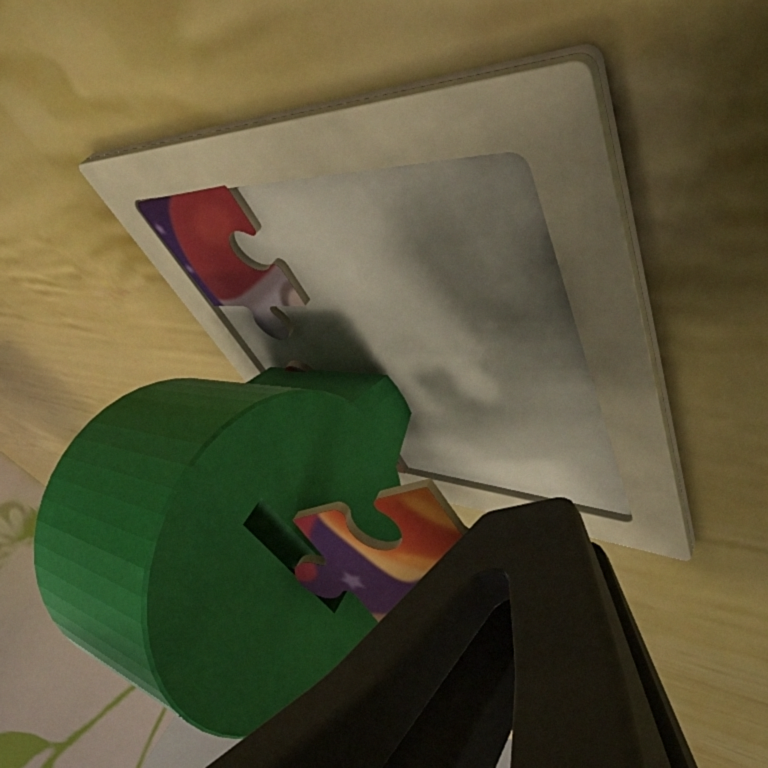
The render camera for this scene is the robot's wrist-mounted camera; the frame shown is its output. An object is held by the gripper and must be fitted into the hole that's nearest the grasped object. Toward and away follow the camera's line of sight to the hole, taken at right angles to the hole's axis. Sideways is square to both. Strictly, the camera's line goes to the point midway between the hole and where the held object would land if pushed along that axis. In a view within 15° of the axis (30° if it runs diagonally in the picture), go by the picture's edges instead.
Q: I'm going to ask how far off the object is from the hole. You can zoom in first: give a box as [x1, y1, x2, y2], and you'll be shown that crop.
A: [150, 440, 470, 760]
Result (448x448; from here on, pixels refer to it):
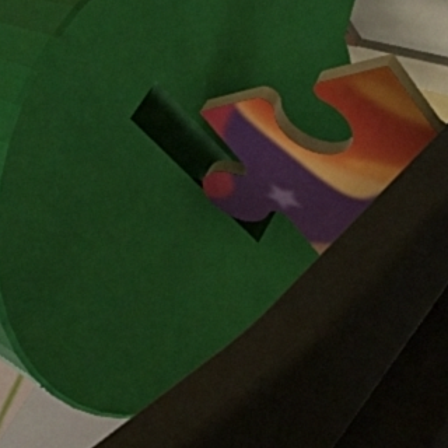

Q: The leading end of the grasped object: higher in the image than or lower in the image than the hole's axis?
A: lower

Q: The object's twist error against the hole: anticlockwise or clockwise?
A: The twist error is clockwise.

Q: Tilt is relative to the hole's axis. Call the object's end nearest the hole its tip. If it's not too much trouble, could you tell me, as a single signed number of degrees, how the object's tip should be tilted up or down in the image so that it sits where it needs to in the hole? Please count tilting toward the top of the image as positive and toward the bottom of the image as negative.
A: +19°

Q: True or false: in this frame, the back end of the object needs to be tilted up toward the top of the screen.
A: False

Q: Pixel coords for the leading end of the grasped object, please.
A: (213, 195)

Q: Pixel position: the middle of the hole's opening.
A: (210, 167)

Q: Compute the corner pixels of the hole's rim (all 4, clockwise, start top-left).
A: (155, 80), (278, 208), (258, 243), (129, 118)

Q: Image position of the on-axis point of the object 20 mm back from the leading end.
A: (324, 176)

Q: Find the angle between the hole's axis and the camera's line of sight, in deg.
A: 46

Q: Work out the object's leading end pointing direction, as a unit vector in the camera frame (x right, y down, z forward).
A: [-0.76, 0.29, 0.58]

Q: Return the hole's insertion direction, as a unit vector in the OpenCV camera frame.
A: [-0.77, -0.06, 0.64]

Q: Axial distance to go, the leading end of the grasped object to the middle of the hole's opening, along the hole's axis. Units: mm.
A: 1.5 mm

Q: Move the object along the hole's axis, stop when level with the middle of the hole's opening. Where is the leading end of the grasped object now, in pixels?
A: (206, 192)

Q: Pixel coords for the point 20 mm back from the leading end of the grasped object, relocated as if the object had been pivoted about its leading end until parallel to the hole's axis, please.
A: (325, 236)
